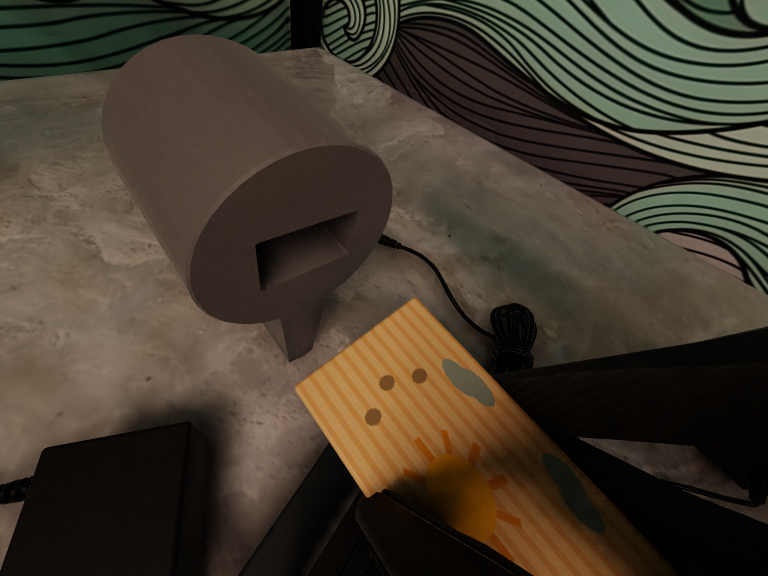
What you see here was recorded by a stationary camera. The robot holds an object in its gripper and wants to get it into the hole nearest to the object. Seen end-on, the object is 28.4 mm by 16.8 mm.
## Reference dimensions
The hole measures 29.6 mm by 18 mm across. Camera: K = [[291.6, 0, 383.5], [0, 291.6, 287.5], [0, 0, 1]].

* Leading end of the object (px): [359, 349]

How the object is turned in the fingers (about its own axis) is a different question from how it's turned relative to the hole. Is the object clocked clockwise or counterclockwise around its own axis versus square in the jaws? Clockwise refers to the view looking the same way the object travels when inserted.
Counterclockwise

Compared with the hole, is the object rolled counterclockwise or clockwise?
Counterclockwise

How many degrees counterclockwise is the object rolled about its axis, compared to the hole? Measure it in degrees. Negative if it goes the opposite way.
13.6
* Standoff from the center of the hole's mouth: 31.7 mm
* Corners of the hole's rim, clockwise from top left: [254, 244], [358, 209], [348, 254], [260, 291]
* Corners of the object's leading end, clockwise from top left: [292, 386], [415, 294], [404, 325], [307, 400]
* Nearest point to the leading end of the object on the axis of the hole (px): [385, 337]
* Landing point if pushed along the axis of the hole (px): [281, 251]

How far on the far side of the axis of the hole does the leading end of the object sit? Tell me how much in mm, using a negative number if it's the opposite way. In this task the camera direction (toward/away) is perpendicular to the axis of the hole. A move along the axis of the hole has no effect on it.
-7.2

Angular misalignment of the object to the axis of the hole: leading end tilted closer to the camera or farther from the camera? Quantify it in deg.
Closer, 0.1°

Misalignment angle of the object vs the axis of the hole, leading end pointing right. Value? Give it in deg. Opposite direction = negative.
0.1
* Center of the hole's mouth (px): [310, 250]
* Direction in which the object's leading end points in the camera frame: [-0.64, -0.70, 0.33]
